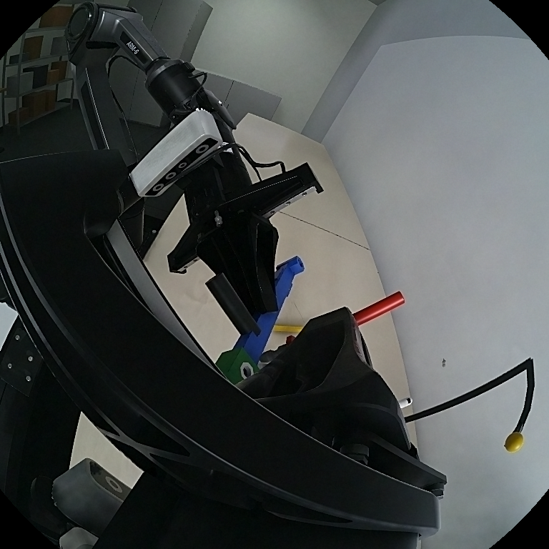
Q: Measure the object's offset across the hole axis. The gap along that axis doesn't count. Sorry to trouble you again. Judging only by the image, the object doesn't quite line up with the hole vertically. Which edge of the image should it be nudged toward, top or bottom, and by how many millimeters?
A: Bottom, 5.0 mm

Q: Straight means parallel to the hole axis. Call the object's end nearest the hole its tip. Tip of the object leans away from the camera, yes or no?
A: No

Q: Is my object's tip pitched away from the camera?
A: No.

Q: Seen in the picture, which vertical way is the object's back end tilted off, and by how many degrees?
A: Up, 5°

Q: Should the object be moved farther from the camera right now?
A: Yes

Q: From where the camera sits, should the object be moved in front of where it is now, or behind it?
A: behind
